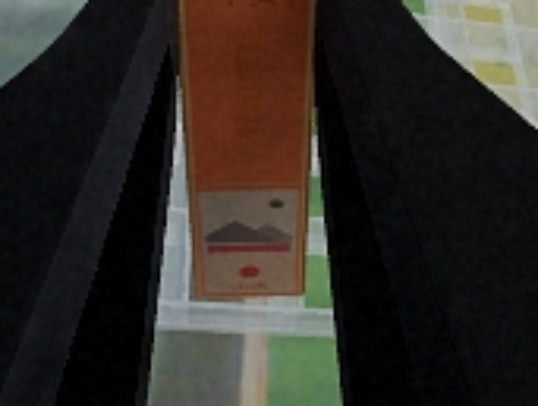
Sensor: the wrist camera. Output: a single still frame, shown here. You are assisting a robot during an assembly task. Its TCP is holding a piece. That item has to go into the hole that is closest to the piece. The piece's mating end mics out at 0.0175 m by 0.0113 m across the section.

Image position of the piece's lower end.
[249, 262]
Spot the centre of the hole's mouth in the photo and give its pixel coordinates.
[244, 258]
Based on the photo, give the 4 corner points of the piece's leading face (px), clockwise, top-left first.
[197, 228], [301, 226], [305, 298], [194, 301]
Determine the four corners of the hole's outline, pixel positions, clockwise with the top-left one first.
[192, 212], [296, 219], [299, 306], [188, 300]
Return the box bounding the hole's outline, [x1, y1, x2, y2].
[188, 212, 299, 306]
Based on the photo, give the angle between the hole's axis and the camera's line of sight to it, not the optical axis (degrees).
20
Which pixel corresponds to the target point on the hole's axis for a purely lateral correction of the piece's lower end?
[251, 248]
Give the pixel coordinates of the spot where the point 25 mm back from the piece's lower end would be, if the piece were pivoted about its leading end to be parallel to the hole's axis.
[287, 207]
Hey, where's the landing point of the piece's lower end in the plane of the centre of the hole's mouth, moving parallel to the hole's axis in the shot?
[242, 272]
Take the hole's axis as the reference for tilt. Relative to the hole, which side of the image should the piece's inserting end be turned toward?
Left
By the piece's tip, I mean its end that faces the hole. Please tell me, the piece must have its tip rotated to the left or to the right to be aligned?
To the left.
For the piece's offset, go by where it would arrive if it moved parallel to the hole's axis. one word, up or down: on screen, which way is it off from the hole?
down
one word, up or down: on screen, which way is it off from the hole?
down
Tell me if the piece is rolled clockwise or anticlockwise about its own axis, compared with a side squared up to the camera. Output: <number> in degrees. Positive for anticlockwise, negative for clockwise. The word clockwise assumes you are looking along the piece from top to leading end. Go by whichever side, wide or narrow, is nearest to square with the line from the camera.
0
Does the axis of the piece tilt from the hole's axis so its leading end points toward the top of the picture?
No
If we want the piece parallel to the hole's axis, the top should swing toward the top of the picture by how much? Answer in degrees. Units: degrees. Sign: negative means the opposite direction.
-12
